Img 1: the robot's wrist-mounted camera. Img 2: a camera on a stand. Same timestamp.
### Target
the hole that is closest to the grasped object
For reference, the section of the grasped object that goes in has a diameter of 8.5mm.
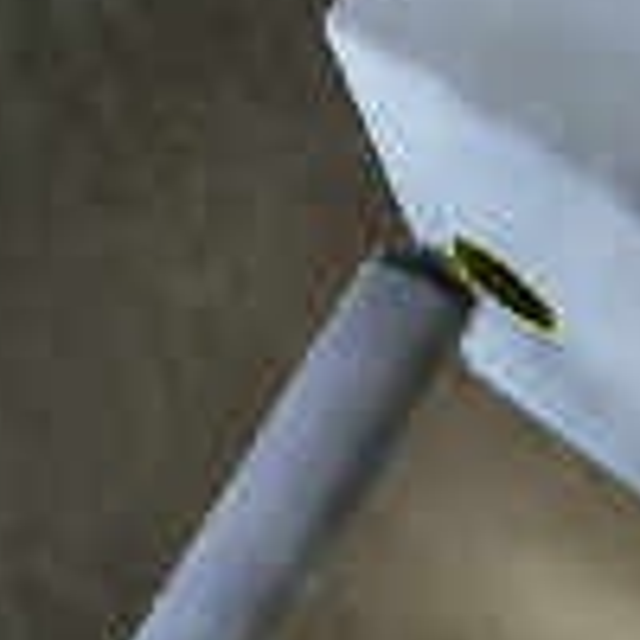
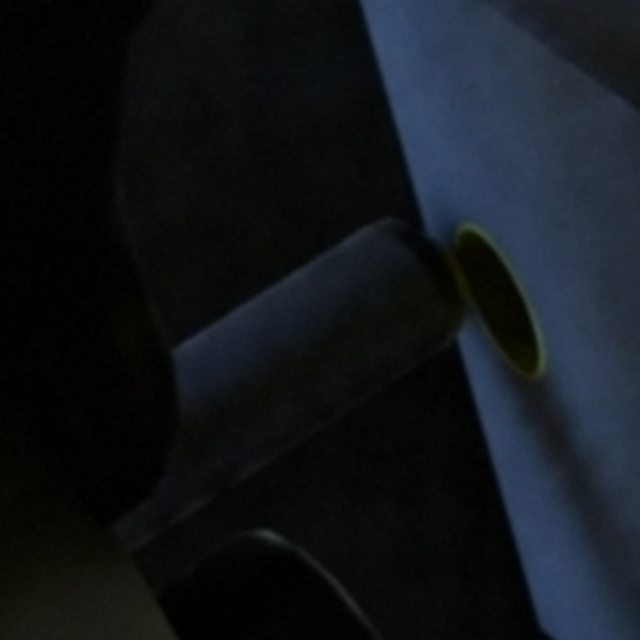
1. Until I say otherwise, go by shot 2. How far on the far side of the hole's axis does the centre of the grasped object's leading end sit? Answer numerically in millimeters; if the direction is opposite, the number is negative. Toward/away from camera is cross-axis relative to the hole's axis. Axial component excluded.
2.5

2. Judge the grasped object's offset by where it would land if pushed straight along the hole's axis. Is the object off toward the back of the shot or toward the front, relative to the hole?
Toward the back

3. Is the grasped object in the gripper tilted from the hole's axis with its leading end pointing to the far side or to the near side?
far side

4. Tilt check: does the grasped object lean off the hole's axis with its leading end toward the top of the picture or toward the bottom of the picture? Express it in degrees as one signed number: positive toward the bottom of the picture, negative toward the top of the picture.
-7

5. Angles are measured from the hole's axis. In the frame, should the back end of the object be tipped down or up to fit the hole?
up
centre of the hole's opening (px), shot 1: (502, 284)
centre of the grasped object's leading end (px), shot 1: (444, 253)
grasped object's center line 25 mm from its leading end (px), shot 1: (255, 561)
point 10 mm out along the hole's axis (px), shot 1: (401, 391)
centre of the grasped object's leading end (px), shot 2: (447, 260)
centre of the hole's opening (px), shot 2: (499, 301)
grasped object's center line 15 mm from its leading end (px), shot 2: (254, 384)
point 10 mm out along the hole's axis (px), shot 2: (351, 372)
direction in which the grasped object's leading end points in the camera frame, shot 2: [0.74, -0.49, 0.47]
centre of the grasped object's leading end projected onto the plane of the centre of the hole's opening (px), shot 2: (462, 253)
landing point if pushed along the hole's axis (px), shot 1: (454, 242)
